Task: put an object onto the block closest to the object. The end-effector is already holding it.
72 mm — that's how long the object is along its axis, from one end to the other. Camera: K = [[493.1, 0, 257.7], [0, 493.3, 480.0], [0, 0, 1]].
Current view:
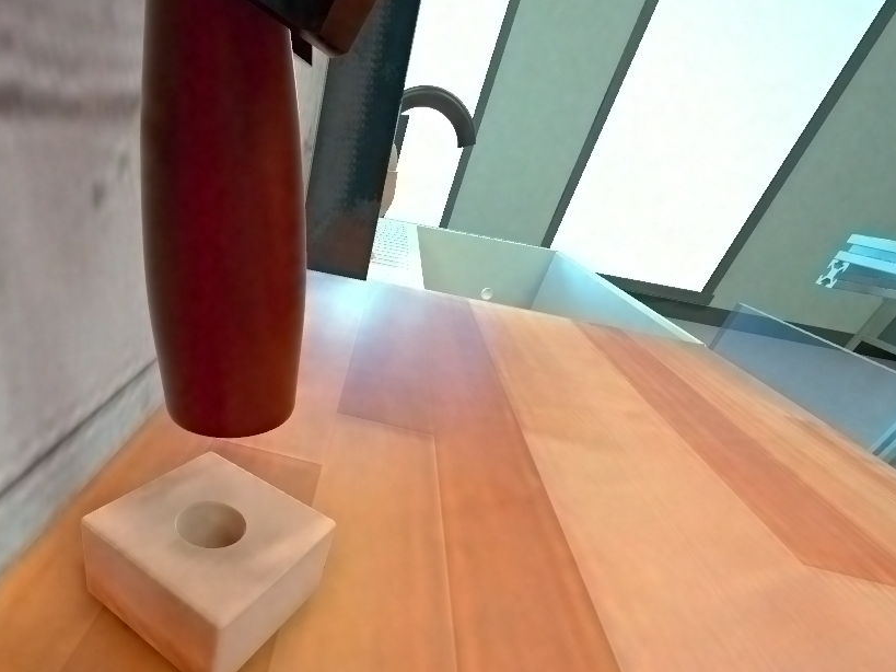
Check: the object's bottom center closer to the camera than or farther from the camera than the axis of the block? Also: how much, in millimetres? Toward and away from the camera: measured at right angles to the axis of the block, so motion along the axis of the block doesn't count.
0 mm
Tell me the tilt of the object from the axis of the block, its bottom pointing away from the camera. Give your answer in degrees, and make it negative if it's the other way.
1
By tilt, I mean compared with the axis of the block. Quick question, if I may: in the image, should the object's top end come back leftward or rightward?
It should come back 8° rightward.
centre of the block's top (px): (214, 519)
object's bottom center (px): (231, 406)
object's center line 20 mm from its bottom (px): (225, 247)
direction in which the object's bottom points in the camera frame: [0.00, 0.80, 0.60]
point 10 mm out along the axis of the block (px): (220, 468)
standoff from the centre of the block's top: 21 mm
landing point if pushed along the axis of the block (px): (218, 521)
